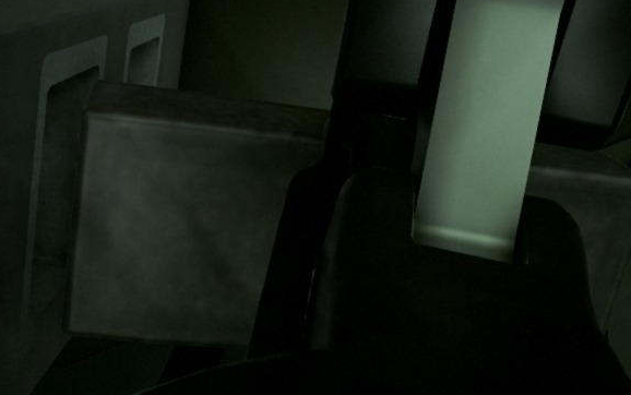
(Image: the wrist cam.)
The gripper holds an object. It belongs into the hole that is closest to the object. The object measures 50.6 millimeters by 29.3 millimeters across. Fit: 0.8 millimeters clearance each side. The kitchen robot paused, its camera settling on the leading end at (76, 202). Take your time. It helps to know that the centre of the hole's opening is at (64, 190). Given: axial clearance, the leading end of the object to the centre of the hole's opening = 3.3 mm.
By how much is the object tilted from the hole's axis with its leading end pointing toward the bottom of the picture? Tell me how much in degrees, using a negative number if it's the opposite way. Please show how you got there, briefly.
Leading end at (76, 202)
50 mm back along its center line: (300, 226)
If it were straight, that would be at (302, 248)
The difference has a component of 22.3 px toward the top of the picture
At about 4.52 px/mm, that's 22.3 / 4.52 = 4.9 mm
Its tail end leans asin(4.9 / 50) = 6° that way, so its leading end points toward the bottom of the picture
So: 6

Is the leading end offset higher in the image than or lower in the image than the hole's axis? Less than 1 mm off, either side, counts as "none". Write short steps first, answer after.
Leading end at (76, 202), hole at (64, 190)
Gap along the axis ≈ 3.3 mm
Pushed straight in, it lands at (62, 199)
Its miss has a component of 8.8 px toward the bottom of the picture
Scale that way ≈ 4.61 px/mm
Offset = 8.8 / 4.61 = 1.9 mm
So: lower

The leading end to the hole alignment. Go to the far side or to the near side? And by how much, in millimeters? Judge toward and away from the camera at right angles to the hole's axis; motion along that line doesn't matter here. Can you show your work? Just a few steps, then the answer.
Leading end at (76, 202), hole at (64, 190)
Gap along the axis ≈ 3.3 mm
Pushed straight in, it lands at (62, 199)
Its miss has a component of 0.7 px to the near side
Scale that way ≈ 1.44 px/mm
Offset = 0.7 / 1.44 = 0.5 mm
So: far side, 0.5 mm

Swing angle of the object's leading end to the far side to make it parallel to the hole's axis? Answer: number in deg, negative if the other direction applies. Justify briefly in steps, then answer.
If it were straight, the object would be seen about 73° from end-on
It's seen about 86° from end-on
Its tail end leans 86 - 73 = 13° to the far side, so its leading end points to the near side
So: 13

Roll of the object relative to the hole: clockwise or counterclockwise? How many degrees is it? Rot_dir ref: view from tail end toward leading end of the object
clockwise, 1°

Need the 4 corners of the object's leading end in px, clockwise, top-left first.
(93, 76), (75, 275), (58, 337), (79, 107)

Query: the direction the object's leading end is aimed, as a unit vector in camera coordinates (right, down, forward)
[-0.98, -0.11, -0.18]

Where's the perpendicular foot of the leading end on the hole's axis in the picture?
(79, 194)
